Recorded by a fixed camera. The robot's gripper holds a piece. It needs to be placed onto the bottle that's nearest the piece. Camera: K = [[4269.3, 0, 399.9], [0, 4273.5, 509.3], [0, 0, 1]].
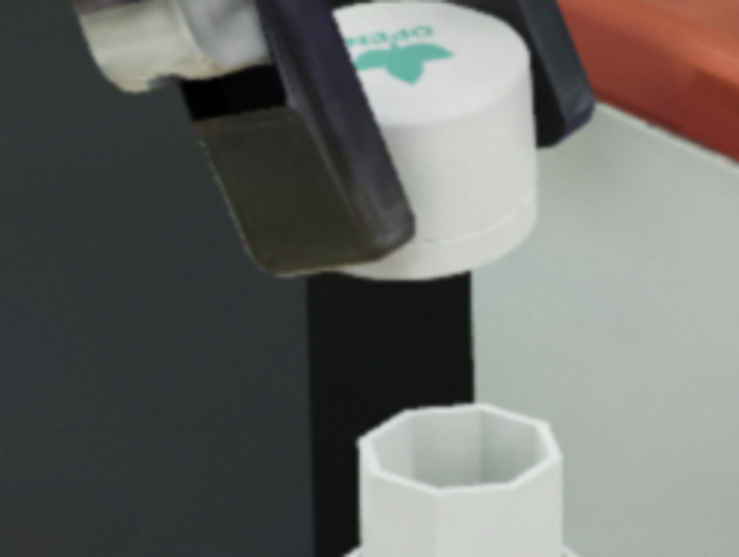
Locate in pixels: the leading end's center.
x=408, y=215
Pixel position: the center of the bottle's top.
x=459, y=448
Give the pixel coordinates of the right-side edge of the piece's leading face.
x=537, y=210
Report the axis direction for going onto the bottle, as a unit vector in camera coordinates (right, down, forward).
[0.02, 0.89, 0.46]
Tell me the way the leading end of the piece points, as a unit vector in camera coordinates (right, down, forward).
[0.04, 0.83, 0.56]
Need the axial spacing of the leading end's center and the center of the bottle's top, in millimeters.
31.4
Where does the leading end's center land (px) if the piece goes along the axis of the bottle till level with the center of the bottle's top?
x=412, y=457
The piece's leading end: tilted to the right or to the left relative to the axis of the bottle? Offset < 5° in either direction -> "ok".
ok
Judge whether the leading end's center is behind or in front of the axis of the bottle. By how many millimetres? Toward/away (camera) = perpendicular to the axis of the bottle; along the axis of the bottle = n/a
2.3 mm in front
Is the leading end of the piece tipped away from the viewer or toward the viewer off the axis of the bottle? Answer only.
away
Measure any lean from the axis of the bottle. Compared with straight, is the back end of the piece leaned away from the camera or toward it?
Toward the camera
